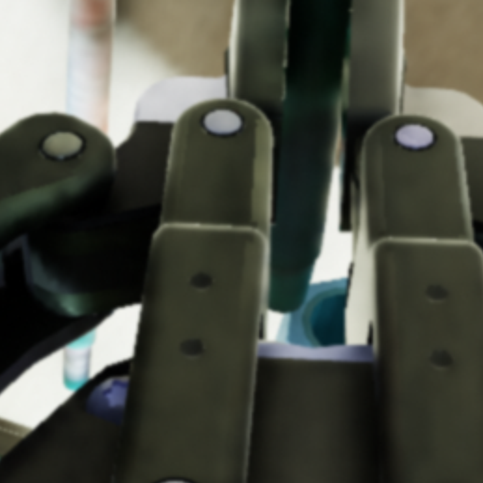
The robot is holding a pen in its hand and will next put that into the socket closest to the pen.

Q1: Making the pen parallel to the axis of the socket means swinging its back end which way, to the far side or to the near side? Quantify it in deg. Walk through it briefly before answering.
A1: If it were straight, the pen would be seen about 45° from end-on
It's seen about 40° from end-on
Its back end leans 45 - 40 = 5° to the near side, so its leading end points to the far side
Final answer: Far side, 5°

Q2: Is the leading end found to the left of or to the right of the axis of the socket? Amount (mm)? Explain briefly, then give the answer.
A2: Leading end at (282, 295), socket at (354, 327)
Gap along the axis ≈ 5.0 mm
Pushed straight in, it lands at (276, 313)
Its miss has a component of 77.8 px left
Scale that way ≈ 5.35 px/mm
Offset = 77.8 / 5.35 = 14.5 mm
Final answer: Left, 14.5 mm

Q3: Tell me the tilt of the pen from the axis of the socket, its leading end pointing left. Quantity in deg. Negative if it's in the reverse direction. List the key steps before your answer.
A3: Leading end at (282, 295)
50 mm back along its center line: (306, 92)
If it were straight, that would be at (353, 85)
The difference has a component of 40.1 px left
At about 6.34 px/mm, that's 40.1 / 6.34 = 6.3 mm
Its back end leans asin(6.3 / 50) = 7° that way, so its leading end points right
Final answer: -7
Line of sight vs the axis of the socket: 44°
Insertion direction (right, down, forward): [-0.26, 0.69, 0.67]
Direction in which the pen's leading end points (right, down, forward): [-0.12, 0.66, 0.74]
